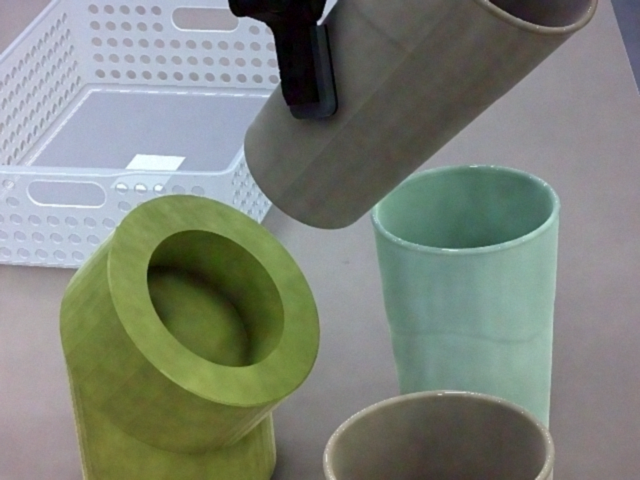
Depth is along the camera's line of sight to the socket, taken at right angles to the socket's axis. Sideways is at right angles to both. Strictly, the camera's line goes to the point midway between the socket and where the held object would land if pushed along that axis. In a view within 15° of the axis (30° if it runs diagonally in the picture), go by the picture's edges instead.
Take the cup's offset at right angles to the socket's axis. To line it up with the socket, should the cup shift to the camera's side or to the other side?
the camera's side
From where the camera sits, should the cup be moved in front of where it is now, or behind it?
in front
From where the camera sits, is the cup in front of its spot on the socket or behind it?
behind
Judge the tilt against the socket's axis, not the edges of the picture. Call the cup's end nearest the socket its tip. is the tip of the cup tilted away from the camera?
no
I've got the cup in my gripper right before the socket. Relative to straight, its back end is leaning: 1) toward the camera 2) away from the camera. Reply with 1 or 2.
2
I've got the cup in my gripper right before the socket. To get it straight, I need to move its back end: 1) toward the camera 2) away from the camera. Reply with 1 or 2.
1
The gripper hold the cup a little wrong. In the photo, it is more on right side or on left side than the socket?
Left side
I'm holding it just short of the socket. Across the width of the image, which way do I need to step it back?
To the right.
